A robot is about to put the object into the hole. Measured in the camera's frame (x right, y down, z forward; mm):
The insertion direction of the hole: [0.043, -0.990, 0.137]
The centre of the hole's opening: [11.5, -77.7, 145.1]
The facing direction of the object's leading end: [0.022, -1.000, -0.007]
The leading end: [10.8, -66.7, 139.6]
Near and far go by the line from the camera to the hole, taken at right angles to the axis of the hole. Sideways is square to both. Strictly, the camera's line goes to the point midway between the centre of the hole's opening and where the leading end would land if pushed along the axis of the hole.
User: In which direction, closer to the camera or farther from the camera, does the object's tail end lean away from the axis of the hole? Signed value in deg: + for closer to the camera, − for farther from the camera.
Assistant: -8

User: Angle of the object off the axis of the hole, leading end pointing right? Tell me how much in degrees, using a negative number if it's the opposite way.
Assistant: -1

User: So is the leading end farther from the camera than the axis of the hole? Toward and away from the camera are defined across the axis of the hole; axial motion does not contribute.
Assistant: no
